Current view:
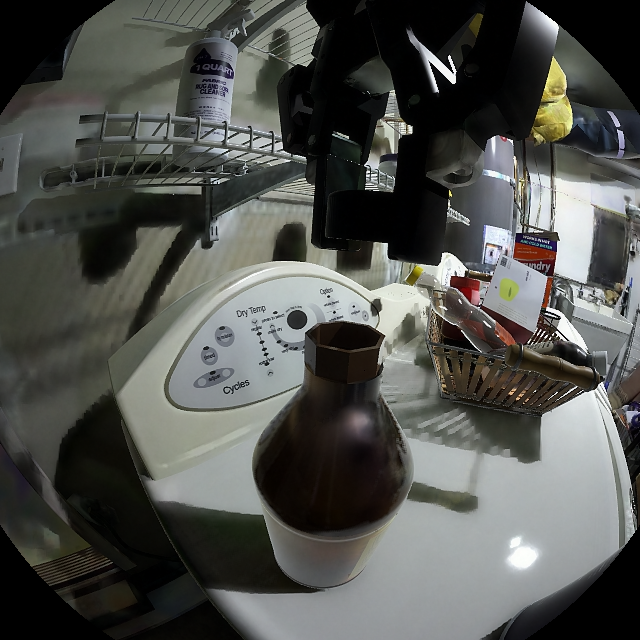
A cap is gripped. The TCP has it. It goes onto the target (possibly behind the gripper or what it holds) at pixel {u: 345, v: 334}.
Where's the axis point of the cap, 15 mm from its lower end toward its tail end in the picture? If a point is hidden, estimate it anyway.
(372,197)
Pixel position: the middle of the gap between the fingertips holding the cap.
(369,257)
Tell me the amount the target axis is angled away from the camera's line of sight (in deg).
67°
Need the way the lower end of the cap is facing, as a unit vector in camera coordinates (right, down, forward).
[-0.05, 0.94, 0.34]
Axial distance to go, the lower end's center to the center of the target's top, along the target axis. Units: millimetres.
28.6 mm
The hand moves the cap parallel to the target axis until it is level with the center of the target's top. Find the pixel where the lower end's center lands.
(363,318)
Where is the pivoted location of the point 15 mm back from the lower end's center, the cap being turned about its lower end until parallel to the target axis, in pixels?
(372,197)
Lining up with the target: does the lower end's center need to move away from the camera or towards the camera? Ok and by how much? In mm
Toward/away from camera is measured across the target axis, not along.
Towards, 16.7 mm
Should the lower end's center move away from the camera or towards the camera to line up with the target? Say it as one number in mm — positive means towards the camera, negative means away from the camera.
+16.7
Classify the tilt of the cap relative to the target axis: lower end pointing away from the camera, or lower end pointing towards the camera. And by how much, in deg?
0°
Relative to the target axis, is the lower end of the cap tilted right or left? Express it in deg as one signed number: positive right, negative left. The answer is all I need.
-1
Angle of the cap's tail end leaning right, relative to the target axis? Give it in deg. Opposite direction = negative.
+1
